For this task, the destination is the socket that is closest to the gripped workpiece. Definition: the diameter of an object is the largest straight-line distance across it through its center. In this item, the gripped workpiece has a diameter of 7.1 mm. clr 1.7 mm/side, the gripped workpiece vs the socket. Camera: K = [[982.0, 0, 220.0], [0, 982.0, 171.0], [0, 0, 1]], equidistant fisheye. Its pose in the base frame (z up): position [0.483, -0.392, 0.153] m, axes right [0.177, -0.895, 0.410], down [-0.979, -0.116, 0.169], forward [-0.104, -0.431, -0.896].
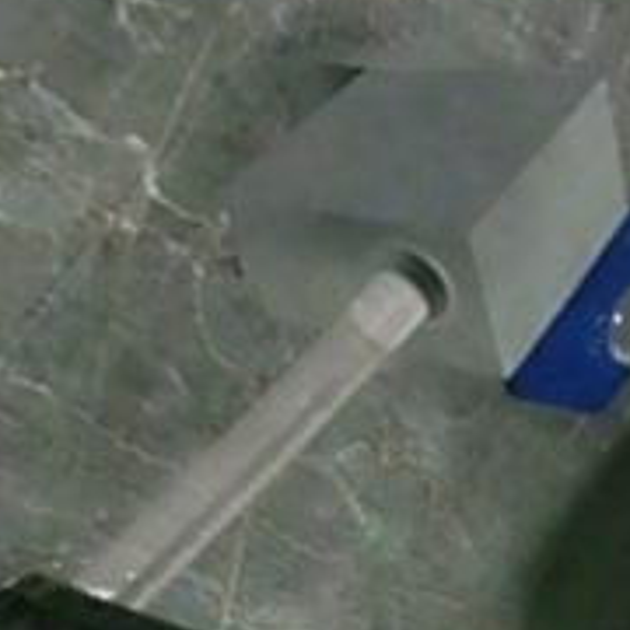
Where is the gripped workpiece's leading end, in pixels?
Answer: (402, 294)
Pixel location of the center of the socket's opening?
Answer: (410, 284)
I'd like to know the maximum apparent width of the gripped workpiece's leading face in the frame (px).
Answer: 61 px
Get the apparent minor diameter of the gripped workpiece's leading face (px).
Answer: 26 px
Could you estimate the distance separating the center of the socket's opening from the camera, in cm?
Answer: 11.5 cm
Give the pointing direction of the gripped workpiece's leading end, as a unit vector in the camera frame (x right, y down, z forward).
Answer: [0.69, -0.62, 0.37]
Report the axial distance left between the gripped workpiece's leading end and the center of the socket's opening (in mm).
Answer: 2 mm
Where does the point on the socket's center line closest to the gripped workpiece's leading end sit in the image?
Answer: (403, 292)
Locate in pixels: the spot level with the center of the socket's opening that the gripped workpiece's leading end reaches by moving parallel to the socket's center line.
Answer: (410, 286)
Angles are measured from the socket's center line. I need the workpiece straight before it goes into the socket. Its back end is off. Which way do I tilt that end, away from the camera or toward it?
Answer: Toward the camera.
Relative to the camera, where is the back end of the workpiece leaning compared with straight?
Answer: Away from the camera
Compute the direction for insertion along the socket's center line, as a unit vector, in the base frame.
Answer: [0.58, -0.76, -0.31]
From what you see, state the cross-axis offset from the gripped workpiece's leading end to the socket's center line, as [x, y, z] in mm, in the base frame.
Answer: [0.3, 0.2, 0.2]
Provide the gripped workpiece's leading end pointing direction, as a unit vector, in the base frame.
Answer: [0.69, -0.71, -0.16]
